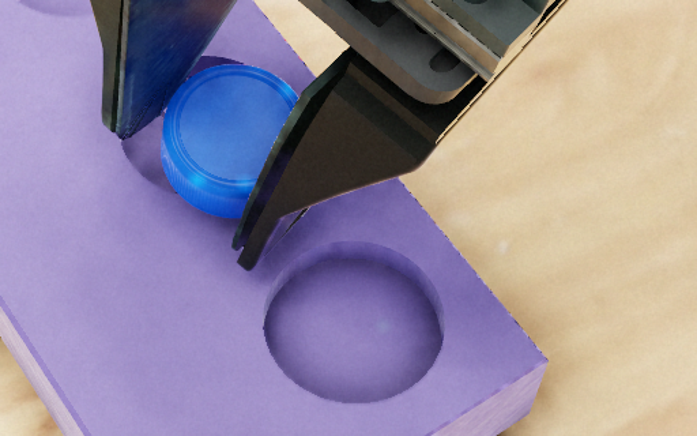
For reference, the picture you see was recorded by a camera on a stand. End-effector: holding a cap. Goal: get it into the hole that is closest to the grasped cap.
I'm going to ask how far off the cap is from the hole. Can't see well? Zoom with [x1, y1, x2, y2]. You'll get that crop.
[80, 0, 440, 360]
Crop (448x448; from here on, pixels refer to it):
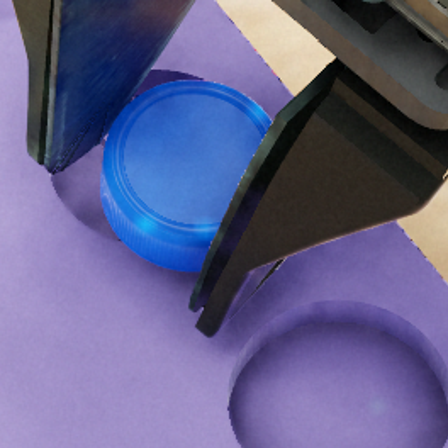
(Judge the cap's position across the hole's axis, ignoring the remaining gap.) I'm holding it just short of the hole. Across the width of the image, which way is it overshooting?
To the right.
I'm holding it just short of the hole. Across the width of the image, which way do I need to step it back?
To the left.
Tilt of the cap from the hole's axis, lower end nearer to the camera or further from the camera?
further
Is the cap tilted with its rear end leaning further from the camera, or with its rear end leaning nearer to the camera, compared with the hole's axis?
nearer
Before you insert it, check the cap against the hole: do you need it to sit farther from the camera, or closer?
Farther
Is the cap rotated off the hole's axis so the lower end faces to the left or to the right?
left
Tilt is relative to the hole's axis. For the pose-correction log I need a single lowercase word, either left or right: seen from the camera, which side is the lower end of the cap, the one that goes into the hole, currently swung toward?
left
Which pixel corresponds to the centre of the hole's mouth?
[154, 154]
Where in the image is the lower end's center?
[191, 188]
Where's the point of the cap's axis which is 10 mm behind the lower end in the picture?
[195, 163]
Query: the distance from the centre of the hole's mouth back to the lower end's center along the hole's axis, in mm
3 mm
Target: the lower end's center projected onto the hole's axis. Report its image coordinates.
[154, 143]
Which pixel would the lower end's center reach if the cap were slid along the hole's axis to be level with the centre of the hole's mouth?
[191, 199]
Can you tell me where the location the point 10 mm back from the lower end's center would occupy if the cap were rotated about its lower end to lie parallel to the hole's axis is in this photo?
[190, 154]
